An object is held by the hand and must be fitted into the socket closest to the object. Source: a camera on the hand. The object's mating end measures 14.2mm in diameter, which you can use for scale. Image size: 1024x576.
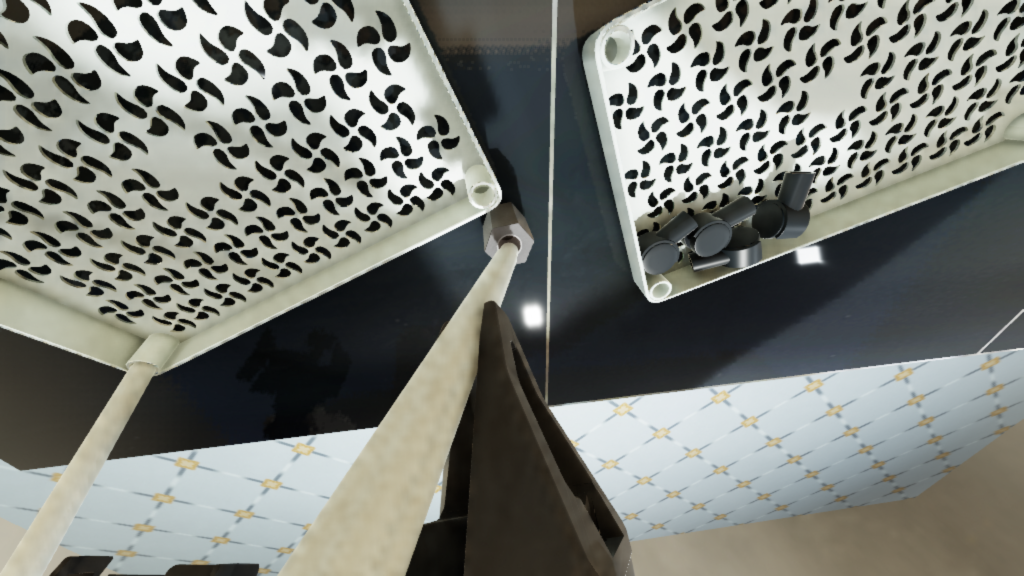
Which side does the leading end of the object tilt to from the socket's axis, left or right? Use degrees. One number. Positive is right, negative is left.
10

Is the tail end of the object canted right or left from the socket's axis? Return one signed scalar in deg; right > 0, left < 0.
-10

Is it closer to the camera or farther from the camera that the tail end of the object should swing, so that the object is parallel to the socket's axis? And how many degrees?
farther, 14°

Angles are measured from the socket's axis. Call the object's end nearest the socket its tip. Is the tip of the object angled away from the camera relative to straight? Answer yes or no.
yes

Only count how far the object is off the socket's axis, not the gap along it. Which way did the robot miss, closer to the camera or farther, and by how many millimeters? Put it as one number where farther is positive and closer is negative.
+1.9 mm

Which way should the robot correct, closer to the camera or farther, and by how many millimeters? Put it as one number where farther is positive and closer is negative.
-1.9 mm

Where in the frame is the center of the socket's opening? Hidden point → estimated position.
[509, 246]

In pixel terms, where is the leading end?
[509, 251]

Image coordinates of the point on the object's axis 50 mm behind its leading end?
[497, 274]

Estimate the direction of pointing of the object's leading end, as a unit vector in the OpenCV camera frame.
[0.11, -0.35, 0.93]

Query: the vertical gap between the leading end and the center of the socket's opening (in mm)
4.1 mm

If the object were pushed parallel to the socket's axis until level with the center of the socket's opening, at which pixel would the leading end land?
[508, 248]

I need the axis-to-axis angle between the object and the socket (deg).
17°
